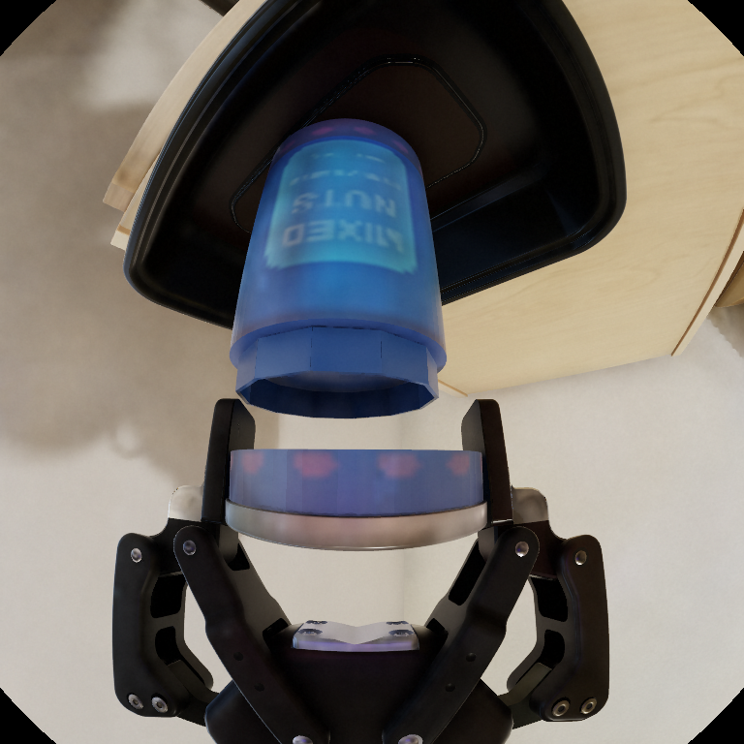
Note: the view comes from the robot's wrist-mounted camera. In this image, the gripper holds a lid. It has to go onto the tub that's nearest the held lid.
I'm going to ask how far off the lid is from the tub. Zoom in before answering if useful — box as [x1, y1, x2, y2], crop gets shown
[120, 150, 570, 600]
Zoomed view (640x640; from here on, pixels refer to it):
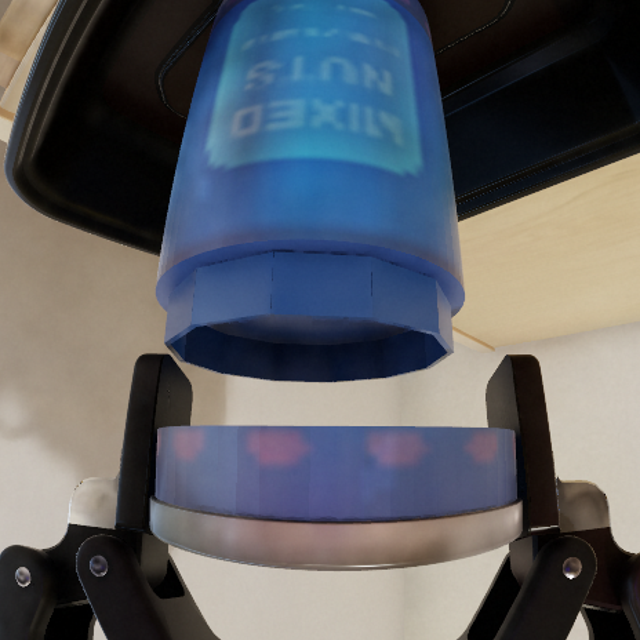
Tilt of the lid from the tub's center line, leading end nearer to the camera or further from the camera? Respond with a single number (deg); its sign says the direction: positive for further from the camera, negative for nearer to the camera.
0
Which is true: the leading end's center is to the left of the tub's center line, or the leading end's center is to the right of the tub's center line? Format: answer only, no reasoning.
Right
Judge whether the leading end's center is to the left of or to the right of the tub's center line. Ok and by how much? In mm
Right, 6.0 mm
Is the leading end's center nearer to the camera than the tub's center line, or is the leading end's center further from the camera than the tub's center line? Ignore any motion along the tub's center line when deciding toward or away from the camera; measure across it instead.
Nearer
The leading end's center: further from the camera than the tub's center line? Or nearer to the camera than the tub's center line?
Nearer
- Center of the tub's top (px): (309, 359)
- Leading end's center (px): (336, 439)
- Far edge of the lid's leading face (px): (332, 445)
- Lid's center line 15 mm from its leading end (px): (336, 509)
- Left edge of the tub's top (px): (172, 356)
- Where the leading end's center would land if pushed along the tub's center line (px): (335, 352)
